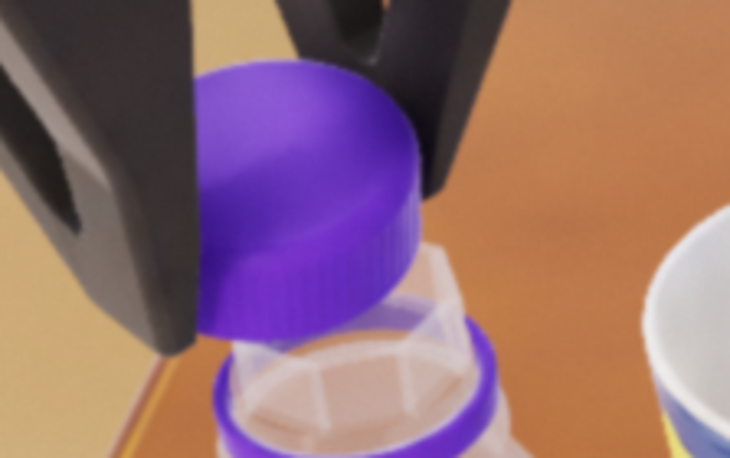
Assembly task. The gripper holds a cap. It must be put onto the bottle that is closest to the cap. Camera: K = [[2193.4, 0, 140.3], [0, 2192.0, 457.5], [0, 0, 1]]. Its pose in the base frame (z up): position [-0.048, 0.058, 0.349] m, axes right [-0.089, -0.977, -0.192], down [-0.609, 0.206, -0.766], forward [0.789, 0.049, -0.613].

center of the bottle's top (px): (339, 296)
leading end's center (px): (272, 237)
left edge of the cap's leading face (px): (125, 260)
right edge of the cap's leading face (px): (419, 214)
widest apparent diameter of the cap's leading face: 297 px
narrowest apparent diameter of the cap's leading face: 201 px
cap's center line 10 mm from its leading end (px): (261, 161)
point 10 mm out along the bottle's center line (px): (325, 212)
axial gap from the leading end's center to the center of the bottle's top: 5.2 mm
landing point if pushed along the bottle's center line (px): (280, 280)

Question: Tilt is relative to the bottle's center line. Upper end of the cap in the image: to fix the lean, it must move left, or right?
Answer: left

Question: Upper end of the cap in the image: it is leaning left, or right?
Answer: right

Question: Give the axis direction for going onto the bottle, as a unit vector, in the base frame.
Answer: [0.00, 0.00, -1.00]

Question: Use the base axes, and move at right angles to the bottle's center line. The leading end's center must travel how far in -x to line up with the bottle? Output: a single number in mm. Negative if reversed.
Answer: 5.0

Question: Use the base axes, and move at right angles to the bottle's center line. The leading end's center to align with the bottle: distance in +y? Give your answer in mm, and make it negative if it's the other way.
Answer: -5.3

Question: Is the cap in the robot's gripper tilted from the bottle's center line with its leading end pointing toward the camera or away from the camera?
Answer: away

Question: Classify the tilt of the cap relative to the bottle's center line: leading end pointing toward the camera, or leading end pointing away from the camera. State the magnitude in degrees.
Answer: away, 10°

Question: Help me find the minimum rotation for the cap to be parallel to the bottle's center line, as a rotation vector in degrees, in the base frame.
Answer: [-2, 10, 0]

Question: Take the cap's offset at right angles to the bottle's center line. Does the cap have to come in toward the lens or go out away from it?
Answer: in

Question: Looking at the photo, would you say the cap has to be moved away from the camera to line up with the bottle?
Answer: No
